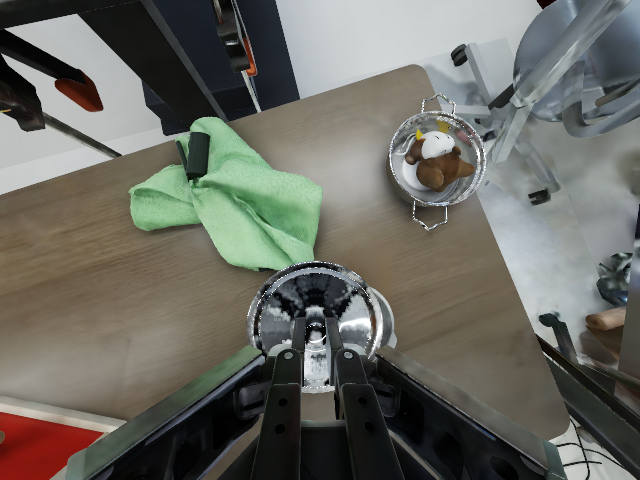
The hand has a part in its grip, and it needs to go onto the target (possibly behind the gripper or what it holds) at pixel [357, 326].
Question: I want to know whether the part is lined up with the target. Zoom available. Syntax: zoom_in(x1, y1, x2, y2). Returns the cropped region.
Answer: zoom_in(220, 160, 510, 450)
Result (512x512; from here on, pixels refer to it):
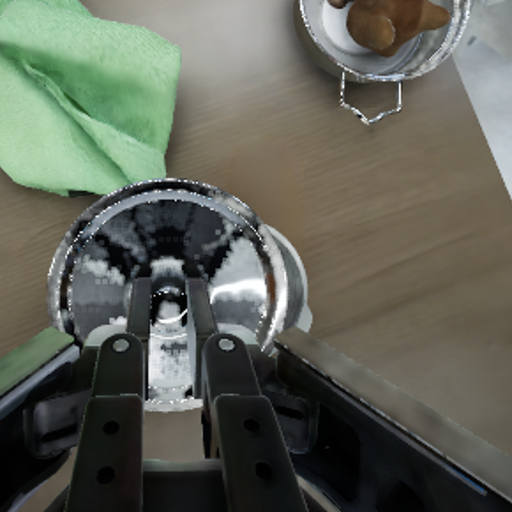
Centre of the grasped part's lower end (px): (168, 295)
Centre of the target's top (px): (242, 293)
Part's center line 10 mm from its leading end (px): (169, 308)
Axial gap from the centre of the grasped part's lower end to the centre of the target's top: 19.4 mm
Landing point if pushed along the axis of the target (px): (168, 281)
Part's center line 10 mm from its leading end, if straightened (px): (168, 304)
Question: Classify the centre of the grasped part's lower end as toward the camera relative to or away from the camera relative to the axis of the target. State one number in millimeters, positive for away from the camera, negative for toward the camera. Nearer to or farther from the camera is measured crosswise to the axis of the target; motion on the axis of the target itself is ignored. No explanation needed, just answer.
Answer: -16.6
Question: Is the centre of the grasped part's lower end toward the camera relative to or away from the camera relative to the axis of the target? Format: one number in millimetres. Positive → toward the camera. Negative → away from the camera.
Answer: 16.6
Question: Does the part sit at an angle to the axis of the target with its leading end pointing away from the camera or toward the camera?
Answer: Toward
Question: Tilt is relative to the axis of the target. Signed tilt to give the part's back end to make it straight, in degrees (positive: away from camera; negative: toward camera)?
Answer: -8.8°
